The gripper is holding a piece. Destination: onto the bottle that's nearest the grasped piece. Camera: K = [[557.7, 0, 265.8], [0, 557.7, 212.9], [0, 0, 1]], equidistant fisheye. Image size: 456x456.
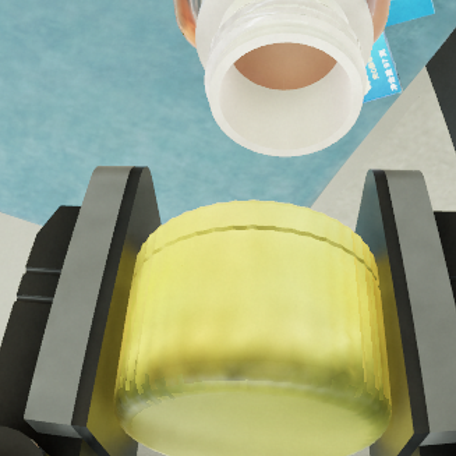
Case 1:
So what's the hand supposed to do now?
Move the piece 4.0 mm right and 5.0 mm towards the camera. Then guide it straight on.
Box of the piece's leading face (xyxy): [136, 195, 376, 335]
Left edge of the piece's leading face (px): (138, 275)
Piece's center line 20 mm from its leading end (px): (251, 426)
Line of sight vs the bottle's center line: 37°
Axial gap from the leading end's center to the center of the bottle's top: 31.1 mm
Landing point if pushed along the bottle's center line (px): (261, 123)
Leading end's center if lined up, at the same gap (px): (288, 254)
